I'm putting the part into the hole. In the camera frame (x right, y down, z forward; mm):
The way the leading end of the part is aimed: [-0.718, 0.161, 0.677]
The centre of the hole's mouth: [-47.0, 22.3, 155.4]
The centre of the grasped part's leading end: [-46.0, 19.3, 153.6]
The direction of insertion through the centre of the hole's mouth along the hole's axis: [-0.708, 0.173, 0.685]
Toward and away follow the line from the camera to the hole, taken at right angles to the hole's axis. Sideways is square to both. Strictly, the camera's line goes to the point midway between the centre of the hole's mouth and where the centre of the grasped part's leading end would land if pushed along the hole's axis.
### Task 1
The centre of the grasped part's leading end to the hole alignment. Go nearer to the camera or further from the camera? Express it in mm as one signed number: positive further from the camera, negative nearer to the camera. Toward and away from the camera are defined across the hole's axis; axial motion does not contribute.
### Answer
0.5

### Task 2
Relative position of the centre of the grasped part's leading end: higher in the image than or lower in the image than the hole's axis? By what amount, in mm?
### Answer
higher, 2.6 mm

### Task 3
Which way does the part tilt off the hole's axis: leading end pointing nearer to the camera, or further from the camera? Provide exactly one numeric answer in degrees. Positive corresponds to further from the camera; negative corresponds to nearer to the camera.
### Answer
-1

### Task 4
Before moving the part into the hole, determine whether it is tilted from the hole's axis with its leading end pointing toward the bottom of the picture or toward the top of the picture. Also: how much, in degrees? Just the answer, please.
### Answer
up, 1°
